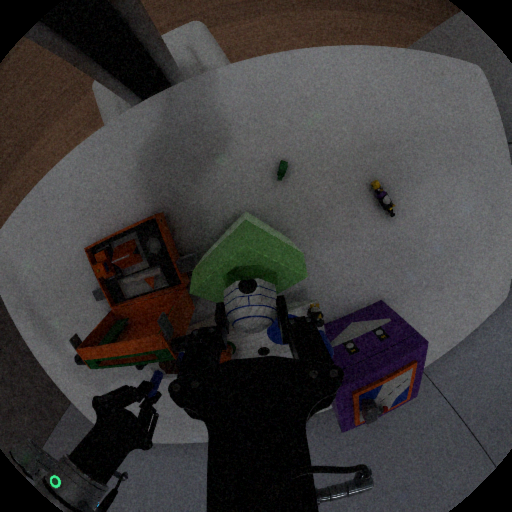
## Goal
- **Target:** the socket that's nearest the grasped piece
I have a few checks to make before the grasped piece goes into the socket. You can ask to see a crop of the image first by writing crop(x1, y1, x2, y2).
crop(190, 220, 310, 340)
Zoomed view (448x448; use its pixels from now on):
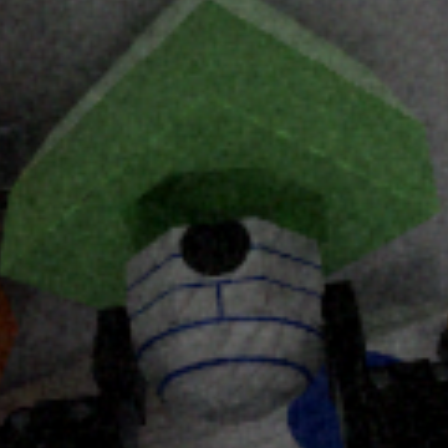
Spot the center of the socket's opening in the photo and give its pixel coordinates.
(226, 228)
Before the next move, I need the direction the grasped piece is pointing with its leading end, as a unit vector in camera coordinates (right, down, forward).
[-0.09, -0.78, 0.62]
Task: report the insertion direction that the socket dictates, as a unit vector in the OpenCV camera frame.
[-0.03, -0.79, 0.62]
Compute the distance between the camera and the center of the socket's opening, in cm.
17.2 cm
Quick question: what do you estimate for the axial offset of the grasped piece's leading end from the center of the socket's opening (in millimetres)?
9.1
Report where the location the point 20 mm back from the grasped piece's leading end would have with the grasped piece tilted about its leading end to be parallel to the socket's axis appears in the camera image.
(226, 361)
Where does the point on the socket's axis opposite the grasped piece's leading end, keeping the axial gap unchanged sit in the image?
(227, 266)
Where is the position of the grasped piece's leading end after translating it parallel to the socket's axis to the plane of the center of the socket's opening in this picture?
(224, 233)
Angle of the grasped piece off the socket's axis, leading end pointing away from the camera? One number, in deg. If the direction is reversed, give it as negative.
1
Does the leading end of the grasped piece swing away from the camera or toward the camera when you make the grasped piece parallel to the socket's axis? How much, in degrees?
1 degree toward
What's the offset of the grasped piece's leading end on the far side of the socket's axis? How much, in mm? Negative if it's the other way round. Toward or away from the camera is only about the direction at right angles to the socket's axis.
1.9
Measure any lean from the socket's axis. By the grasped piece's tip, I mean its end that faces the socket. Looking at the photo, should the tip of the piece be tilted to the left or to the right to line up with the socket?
To the right.
